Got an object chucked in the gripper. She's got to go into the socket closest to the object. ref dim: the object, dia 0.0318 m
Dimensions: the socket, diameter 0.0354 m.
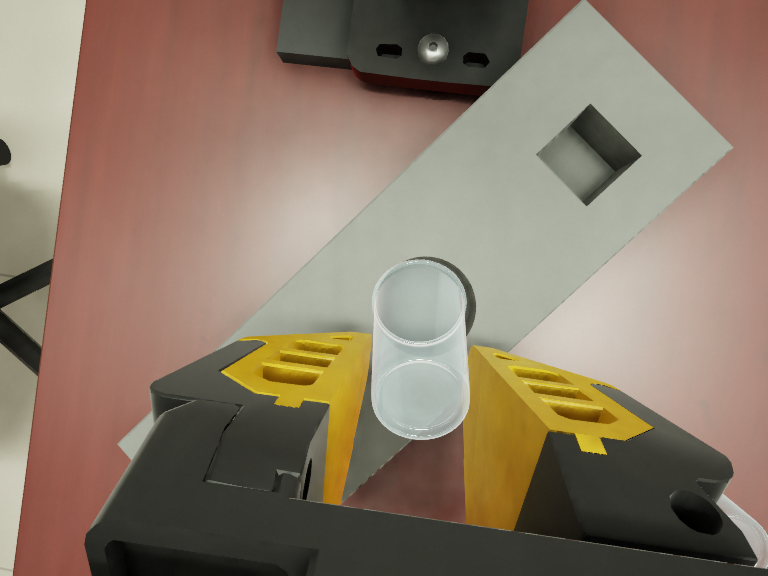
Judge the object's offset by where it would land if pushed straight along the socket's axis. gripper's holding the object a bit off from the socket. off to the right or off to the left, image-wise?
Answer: to the left
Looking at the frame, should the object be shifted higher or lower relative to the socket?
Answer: Lower
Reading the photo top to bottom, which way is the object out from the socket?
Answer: Toward the top
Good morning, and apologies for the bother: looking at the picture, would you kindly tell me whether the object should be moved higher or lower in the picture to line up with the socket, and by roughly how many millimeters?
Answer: Lower, by 1 mm
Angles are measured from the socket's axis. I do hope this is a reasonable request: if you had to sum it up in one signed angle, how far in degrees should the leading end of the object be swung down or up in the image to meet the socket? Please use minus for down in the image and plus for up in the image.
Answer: -23.0°
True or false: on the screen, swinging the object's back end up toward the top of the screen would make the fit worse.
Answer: False
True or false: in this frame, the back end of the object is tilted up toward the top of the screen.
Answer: False
